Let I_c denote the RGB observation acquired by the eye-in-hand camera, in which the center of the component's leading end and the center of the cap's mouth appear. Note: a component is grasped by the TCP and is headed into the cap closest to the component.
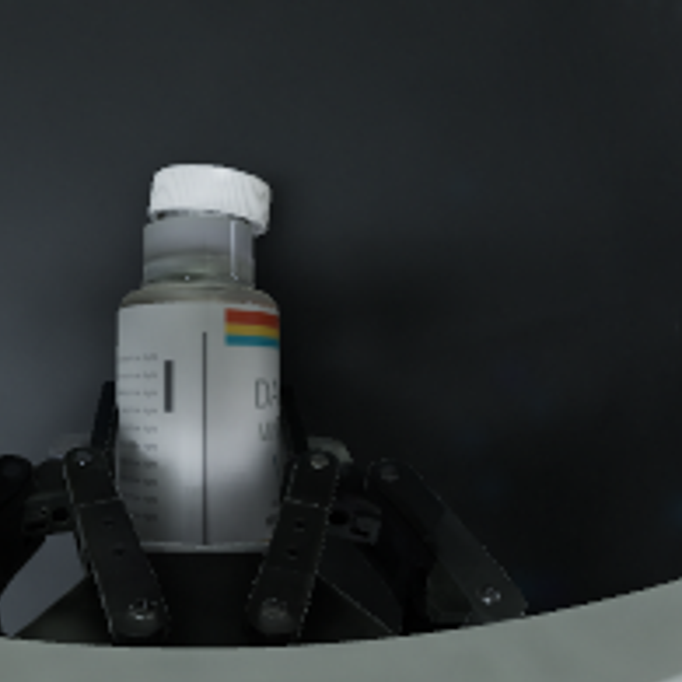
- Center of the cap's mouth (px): (207, 223)
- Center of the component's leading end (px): (198, 230)
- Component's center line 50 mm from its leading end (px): (198, 386)
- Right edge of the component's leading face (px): (252, 231)
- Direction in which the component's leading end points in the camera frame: [0.00, -0.99, 0.17]
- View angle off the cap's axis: 78°
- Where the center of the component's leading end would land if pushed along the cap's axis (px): (200, 218)

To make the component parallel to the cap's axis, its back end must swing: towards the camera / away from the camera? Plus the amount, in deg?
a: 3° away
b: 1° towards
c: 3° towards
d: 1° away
a

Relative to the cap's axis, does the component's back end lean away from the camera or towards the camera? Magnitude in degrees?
Towards, 3°

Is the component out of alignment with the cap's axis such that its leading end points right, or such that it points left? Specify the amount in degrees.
Left, 7°

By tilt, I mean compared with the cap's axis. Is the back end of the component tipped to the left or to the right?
right

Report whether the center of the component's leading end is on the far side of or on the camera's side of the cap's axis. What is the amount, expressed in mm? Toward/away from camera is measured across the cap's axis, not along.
Can't tell exactly from this view: somewhere between 13.0 mm to the camera's side and 10.0 mm to the far side. A closer look or another angle would help.
